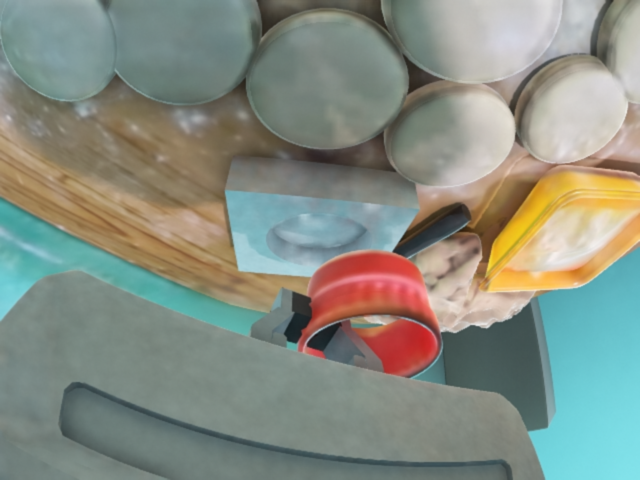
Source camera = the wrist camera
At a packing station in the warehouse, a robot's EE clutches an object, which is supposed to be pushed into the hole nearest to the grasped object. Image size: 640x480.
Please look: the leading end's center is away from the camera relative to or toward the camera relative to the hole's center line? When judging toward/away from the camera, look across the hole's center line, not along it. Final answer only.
Toward
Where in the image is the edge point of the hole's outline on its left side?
(266, 244)
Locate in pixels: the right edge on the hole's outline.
(372, 242)
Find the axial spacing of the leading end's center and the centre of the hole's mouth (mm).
42 mm
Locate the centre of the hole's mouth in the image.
(318, 243)
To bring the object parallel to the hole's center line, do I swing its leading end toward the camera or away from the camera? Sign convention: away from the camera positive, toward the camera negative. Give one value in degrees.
-21
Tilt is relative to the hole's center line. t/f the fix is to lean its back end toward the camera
false
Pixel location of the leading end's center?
(366, 294)
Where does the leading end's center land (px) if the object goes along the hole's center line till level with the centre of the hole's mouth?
(362, 230)
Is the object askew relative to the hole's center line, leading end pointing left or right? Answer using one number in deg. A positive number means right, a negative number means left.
0
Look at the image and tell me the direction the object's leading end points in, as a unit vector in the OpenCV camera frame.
[0.04, -0.62, 0.78]
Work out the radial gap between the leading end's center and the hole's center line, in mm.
32 mm
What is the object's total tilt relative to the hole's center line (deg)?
21 degrees
